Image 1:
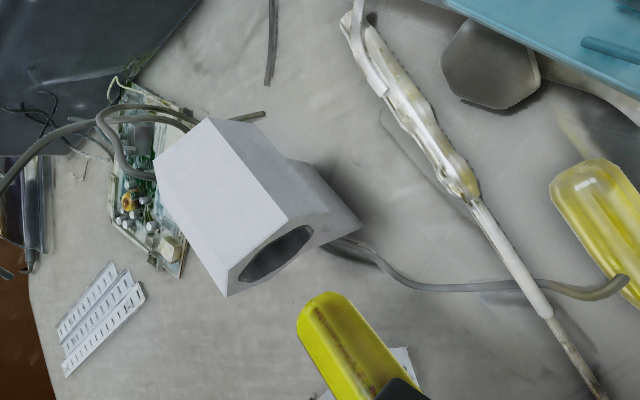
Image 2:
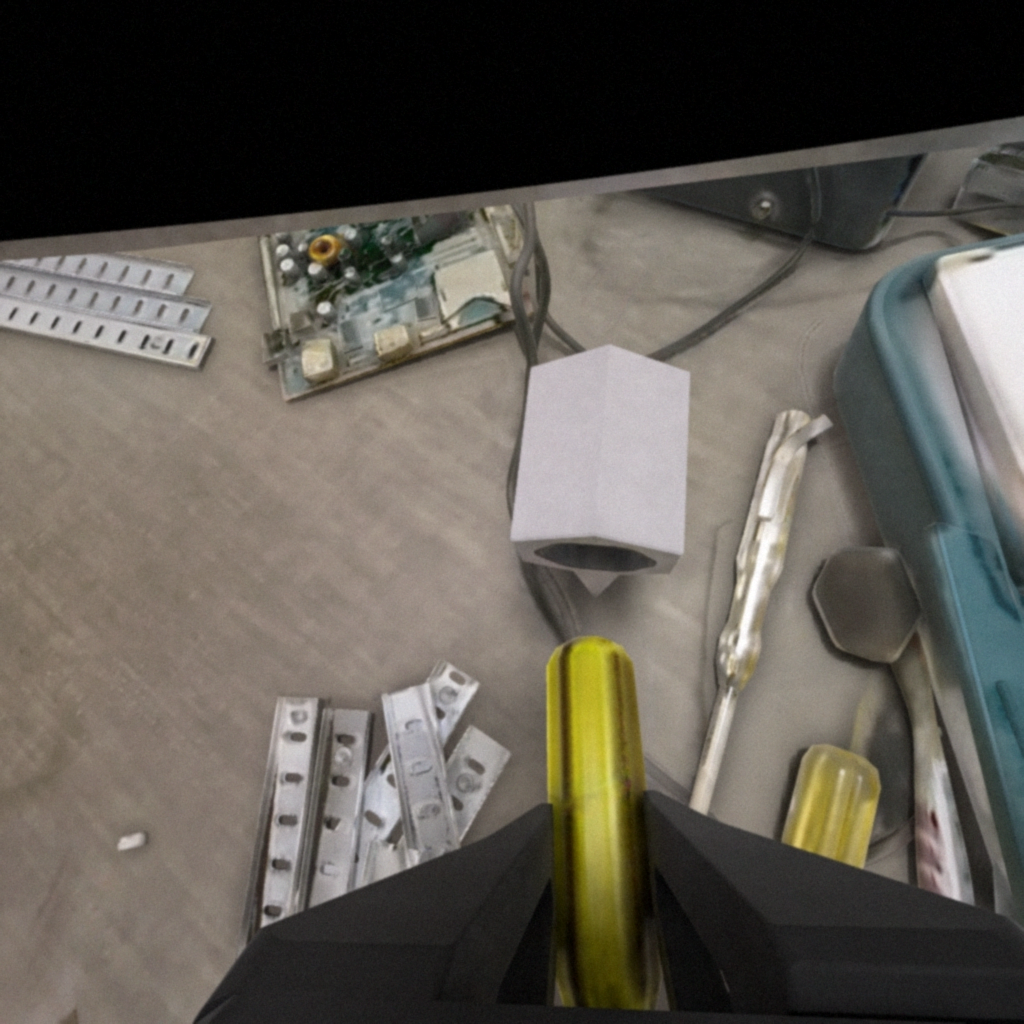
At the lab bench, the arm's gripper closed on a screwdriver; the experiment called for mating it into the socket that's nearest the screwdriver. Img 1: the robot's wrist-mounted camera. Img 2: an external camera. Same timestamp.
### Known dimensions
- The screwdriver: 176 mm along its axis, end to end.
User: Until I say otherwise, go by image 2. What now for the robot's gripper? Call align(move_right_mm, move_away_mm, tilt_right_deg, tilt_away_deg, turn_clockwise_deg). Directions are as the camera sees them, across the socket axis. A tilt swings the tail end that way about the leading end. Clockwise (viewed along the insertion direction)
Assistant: align(0.2, 0.7, -8, 11, 0)
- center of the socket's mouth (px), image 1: (278, 254)
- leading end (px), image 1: (312, 303)
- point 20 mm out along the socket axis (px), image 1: (315, 304)
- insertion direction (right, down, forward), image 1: [-0.61, -0.72, 0.33]
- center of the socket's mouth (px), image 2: (594, 558)
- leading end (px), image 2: (587, 640)
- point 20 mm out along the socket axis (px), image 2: (588, 643)
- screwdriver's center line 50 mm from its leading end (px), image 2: (605, 900)
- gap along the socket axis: 19 mm
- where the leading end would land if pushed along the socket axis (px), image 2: (593, 557)
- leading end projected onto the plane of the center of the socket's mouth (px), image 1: (276, 255)
